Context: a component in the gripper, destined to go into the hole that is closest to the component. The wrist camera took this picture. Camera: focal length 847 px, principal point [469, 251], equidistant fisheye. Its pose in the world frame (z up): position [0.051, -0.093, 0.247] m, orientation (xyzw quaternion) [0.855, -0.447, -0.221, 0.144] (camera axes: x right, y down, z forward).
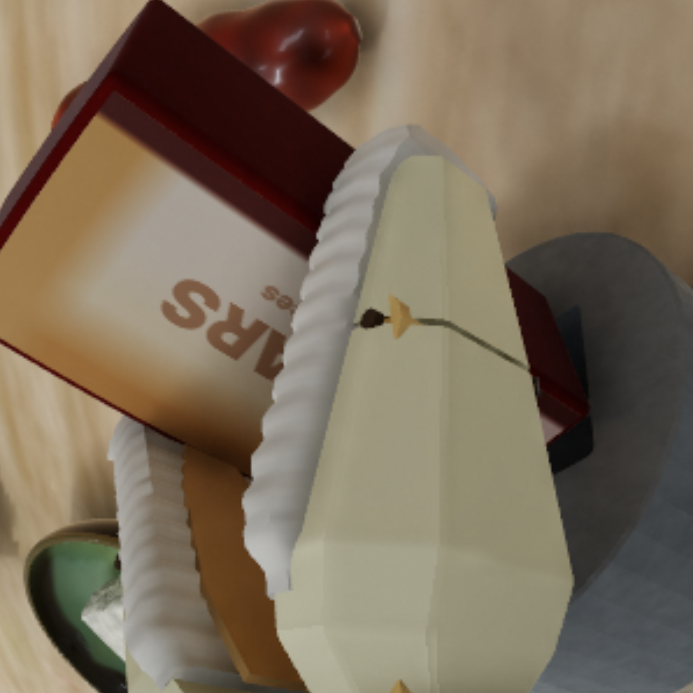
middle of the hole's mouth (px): [488, 432]
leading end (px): [477, 425]
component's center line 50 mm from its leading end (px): [318, 327]
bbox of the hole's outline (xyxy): [399, 302, 594, 554]
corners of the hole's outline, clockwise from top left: [410, 415], [579, 302], [594, 452], [399, 554]
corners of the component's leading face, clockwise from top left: [386, 433], [547, 296], [595, 413], [404, 556]
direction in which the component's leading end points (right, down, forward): [0.69, 0.53, 0.50]
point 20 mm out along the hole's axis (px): [427, 395]
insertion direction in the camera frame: [0.72, 0.53, 0.44]
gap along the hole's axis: 3.5 mm
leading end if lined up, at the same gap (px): [478, 426]
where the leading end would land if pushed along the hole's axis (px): [487, 431]
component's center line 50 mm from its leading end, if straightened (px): [312, 324]
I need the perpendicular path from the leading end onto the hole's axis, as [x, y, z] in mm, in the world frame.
[0.3, -0.2, 0.2]
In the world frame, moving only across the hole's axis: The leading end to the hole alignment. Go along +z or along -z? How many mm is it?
+z, 0.2 mm
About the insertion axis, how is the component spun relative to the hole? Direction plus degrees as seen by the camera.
CCW 12.4°
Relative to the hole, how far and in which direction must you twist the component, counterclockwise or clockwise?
Twist it 12.4° clockwise.
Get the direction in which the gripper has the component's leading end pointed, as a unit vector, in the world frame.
[-0.28, -0.89, -0.37]
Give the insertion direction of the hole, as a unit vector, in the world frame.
[-0.23, -0.92, -0.33]
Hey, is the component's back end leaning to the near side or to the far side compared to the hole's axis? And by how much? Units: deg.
near side, 4.0°
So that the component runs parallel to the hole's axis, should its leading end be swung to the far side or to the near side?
near side
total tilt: 4.0°
